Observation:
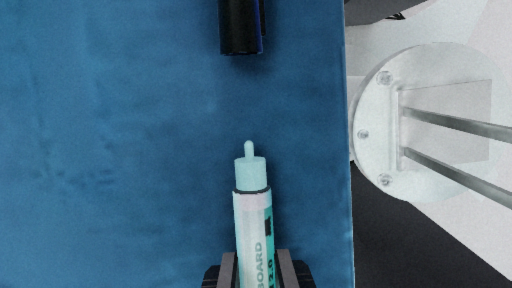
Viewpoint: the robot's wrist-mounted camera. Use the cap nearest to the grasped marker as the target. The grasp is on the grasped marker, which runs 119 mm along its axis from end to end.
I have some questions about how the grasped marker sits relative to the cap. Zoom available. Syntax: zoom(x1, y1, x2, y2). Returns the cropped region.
zoom(180, 10, 430, 260)
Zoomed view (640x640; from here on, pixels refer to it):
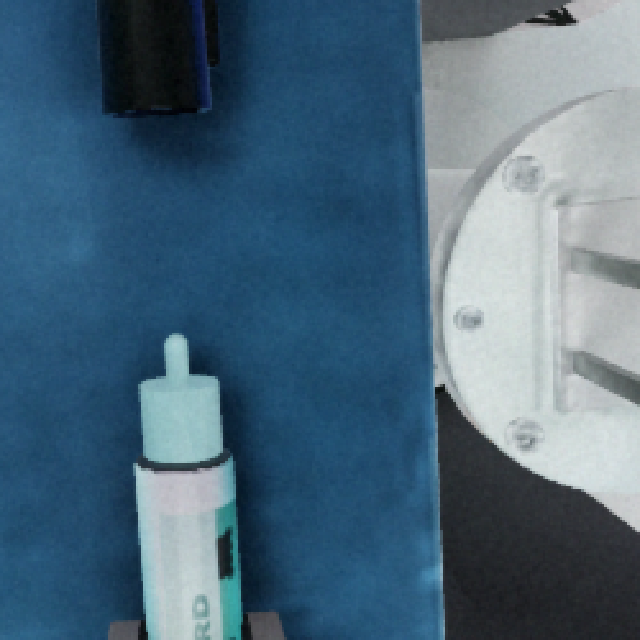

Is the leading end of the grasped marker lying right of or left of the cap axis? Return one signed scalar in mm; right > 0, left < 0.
+0.3

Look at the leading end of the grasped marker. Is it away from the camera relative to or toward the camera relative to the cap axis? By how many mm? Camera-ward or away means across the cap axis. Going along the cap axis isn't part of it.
Unclear from this view: somewhere between 5.0 mm toward and 17.0 mm away. I'd look again from closer, or from another side.

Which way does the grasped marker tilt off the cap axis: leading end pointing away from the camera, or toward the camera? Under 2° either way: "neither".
Away

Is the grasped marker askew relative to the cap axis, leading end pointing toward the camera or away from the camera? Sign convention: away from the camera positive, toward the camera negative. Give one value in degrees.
+4

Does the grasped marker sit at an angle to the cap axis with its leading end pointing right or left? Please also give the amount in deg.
0°

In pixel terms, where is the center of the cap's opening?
(157, 112)

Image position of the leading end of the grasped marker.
(175, 333)

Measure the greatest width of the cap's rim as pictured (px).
93

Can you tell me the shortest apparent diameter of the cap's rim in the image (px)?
7

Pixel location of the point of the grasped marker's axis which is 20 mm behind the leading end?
(183, 456)

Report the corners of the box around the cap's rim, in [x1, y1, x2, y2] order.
[110, 108, 203, 117]

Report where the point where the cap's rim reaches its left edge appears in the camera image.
(110, 115)

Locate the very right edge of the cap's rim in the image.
(204, 109)

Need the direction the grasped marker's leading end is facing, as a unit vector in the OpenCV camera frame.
[-0.06, -0.99, -0.15]

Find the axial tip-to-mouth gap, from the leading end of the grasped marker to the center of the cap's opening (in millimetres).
33.5

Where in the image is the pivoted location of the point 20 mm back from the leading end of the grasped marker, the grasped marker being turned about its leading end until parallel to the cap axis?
(184, 454)

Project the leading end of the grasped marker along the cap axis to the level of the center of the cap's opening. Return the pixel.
(159, 112)

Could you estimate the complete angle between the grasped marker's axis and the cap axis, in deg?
4
